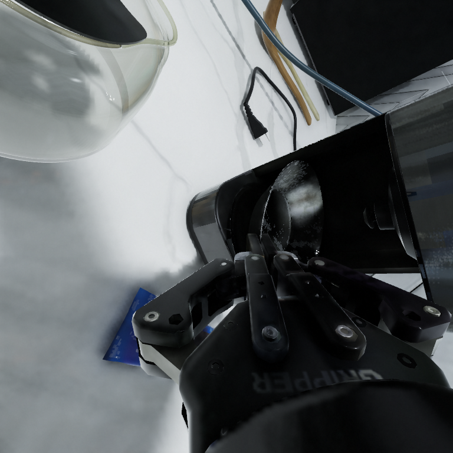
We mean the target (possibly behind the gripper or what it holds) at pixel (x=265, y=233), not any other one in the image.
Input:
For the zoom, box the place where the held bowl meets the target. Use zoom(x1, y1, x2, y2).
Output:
zoom(120, 110, 350, 340)
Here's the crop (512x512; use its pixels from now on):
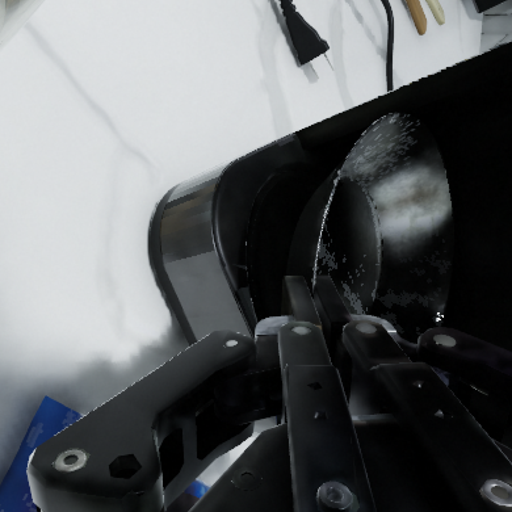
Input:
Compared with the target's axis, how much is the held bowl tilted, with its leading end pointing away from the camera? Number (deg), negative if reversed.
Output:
+1
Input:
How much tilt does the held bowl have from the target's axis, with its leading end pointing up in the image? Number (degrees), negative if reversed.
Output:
+15
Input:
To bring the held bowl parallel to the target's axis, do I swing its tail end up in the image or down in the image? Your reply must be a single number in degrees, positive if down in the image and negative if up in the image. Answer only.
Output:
-15
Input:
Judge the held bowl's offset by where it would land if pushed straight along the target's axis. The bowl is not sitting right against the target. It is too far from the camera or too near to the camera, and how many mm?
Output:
Too near to the camera, by 11.0 mm.
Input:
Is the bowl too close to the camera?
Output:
Yes.
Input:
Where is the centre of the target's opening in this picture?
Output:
[324, 276]
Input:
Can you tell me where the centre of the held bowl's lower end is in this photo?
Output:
[339, 268]
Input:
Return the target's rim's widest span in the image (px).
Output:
236
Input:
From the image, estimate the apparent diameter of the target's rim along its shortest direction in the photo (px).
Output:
127
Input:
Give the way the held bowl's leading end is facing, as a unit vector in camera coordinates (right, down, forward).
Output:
[-0.73, -0.10, 0.68]
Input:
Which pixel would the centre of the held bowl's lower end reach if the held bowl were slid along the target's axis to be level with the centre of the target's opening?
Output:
[311, 273]
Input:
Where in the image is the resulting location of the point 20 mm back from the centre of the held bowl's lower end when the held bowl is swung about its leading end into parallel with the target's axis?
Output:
[378, 261]
